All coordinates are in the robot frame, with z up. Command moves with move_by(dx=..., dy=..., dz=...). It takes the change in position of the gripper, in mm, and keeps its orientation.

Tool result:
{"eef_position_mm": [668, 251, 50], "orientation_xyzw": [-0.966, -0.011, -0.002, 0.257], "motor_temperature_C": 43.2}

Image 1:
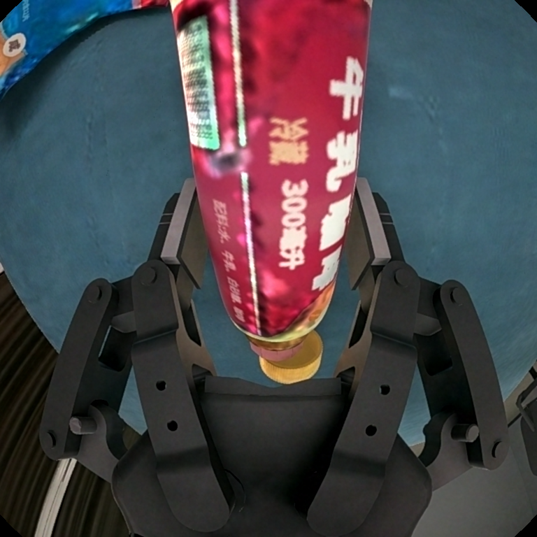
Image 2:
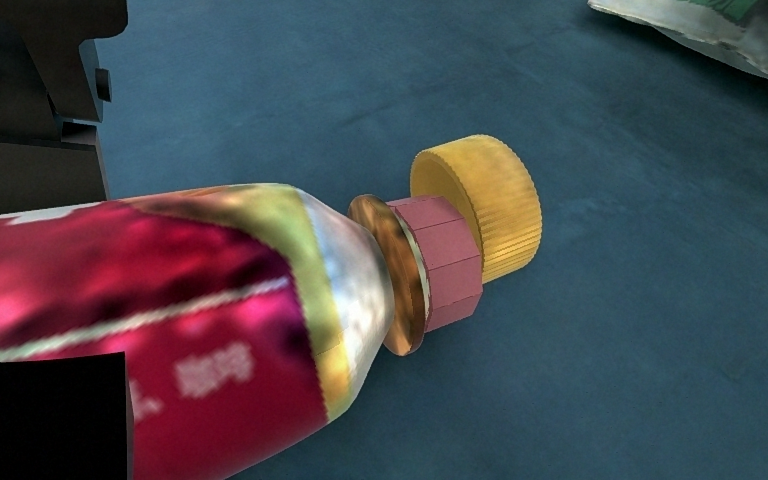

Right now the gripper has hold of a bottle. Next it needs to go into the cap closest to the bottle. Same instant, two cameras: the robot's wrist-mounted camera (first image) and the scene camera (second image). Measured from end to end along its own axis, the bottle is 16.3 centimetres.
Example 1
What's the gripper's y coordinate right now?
251

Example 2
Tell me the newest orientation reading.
[-0.966, -0.011, -0.002, 0.257]
